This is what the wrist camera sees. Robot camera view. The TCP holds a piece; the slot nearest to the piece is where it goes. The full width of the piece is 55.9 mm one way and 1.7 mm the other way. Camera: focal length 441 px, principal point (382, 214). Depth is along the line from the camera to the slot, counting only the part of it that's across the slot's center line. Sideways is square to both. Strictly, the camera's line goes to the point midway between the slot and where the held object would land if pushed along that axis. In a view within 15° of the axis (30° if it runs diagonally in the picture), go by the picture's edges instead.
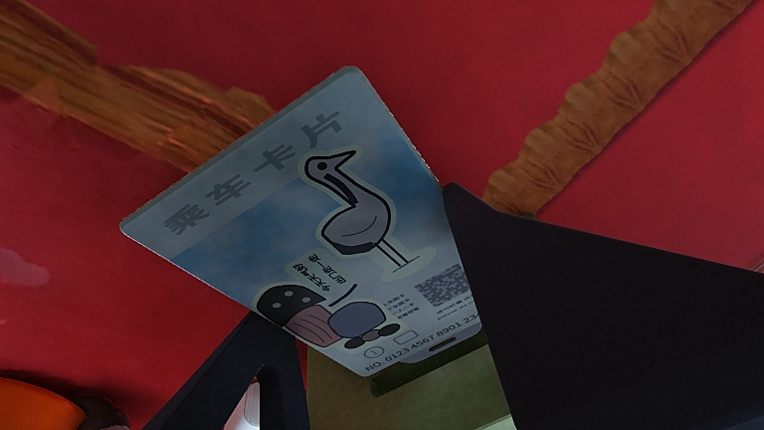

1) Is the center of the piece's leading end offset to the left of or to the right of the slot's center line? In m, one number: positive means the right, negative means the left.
0.000
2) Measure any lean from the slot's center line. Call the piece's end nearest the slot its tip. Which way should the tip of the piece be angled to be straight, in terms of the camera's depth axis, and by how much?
Toward the camera, 8°
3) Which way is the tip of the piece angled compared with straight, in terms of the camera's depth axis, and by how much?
Away from the camera, 8°
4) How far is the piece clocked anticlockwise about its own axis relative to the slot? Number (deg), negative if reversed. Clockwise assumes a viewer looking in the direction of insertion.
0
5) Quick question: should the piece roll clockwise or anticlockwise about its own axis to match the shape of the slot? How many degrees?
0°
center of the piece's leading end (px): (446, 347)
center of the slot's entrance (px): (450, 350)
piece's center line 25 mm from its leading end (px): (410, 315)
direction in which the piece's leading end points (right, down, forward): [0.51, 0.56, 0.65]
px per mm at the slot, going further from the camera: 2.5
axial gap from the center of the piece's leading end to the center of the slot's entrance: 0.002 m
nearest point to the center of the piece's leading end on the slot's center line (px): (446, 347)
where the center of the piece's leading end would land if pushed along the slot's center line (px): (449, 350)
